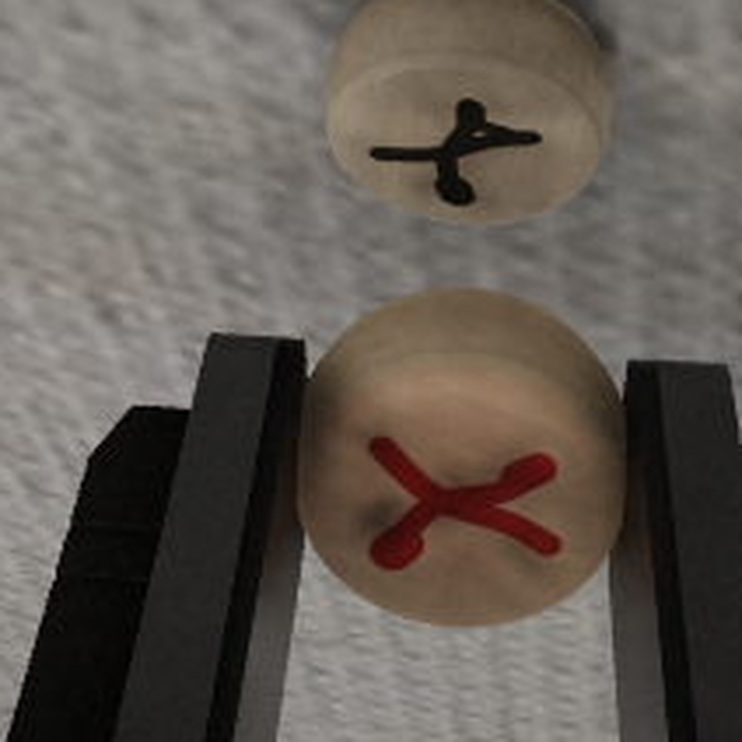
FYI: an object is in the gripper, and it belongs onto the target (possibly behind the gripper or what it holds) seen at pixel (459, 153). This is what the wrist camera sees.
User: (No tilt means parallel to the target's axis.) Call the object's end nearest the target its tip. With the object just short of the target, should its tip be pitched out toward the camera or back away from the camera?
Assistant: Out toward the camera
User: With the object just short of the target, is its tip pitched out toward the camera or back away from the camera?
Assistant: Back away from the camera
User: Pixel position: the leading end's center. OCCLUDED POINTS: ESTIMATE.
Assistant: (462, 412)
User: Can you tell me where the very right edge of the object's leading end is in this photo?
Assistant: (616, 430)
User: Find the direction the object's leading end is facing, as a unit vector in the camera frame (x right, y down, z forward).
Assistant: [0.07, -0.36, 0.93]
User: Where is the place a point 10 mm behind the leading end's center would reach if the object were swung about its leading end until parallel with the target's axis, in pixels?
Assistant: (448, 536)
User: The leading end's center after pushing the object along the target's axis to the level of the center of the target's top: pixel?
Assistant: (491, 158)
